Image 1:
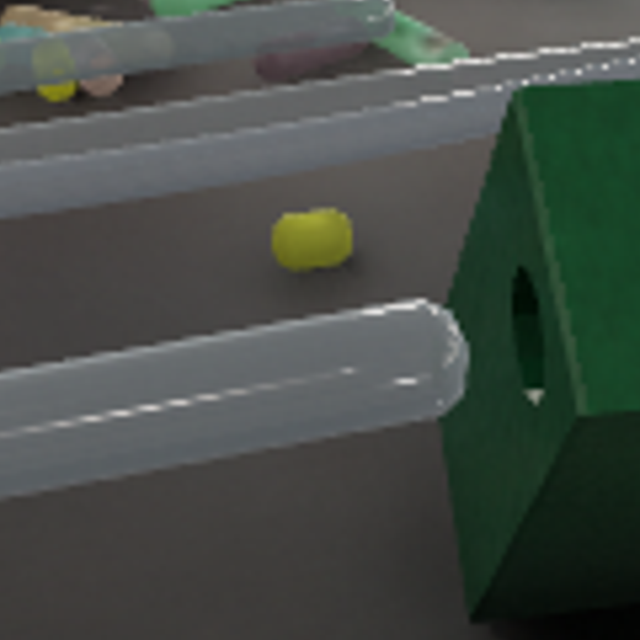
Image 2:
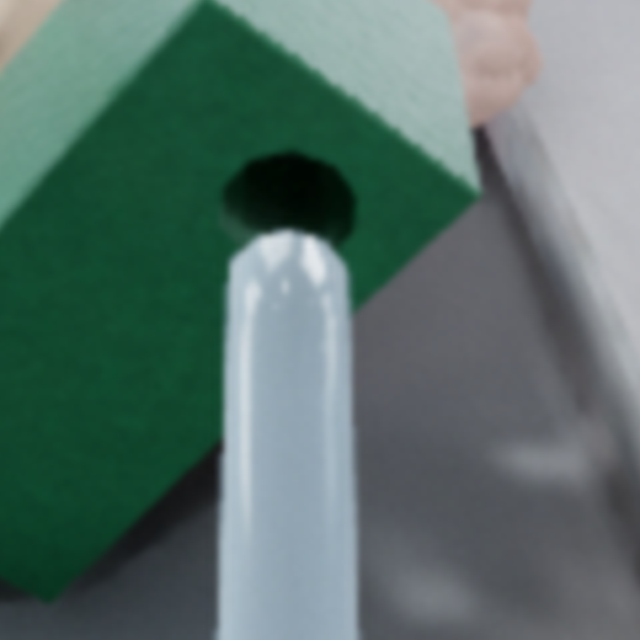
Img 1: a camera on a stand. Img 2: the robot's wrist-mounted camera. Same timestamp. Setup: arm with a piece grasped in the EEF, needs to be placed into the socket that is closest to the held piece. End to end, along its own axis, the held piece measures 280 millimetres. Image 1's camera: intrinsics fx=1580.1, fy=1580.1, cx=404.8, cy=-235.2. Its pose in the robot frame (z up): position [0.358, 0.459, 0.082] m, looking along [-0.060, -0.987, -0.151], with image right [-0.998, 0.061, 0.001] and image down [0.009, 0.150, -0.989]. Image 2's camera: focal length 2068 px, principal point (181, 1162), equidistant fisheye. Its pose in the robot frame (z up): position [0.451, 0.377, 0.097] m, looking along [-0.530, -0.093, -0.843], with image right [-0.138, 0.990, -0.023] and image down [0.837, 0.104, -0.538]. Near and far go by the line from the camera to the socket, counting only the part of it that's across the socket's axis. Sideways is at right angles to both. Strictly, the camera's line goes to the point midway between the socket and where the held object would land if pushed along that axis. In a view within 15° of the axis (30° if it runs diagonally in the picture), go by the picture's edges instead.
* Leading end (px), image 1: (467, 349)
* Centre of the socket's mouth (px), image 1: (527, 332)
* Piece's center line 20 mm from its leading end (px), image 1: (144, 409)
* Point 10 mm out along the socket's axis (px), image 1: (369, 347)
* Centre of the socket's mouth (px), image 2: (288, 210)
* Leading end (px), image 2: (287, 255)
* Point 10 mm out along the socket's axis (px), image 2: (292, 301)
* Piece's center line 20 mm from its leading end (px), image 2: (288, 495)
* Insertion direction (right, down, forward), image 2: [0.02, -0.84, 0.54]
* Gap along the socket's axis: 4 mm
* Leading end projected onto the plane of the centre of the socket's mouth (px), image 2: (286, 222)
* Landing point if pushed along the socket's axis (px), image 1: (527, 344)

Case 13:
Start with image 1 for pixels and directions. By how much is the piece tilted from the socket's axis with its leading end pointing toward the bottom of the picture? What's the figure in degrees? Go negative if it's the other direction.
-5

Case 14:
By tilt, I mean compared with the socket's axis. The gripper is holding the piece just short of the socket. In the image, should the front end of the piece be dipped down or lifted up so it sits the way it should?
down

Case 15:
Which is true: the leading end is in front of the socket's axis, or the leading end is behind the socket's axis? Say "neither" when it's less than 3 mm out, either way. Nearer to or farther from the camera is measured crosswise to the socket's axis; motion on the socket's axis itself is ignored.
neither

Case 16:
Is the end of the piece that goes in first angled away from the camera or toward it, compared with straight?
toward

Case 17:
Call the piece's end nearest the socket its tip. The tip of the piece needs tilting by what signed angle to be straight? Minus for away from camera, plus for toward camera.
-4°

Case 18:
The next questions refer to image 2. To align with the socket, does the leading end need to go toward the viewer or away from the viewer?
Toward
